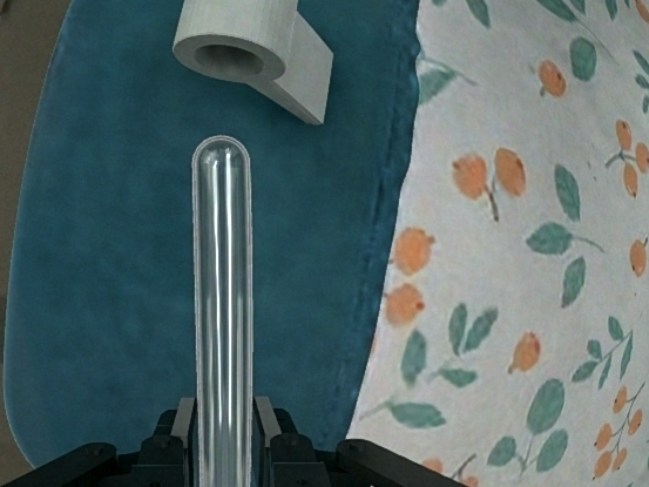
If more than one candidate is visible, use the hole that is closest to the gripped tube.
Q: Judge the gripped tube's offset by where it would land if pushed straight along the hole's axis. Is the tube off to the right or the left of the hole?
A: It's off to the right.

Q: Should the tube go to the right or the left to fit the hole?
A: It should go to the left.

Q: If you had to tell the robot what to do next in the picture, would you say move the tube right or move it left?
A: I'd say move it left.

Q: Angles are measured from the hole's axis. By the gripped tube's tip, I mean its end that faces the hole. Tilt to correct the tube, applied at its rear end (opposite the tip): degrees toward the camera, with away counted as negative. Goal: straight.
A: -2.0°

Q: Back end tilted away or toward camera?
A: toward

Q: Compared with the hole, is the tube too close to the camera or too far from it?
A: Too far

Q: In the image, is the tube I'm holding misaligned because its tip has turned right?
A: No

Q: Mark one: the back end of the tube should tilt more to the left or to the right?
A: left

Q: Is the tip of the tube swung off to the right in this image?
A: No.
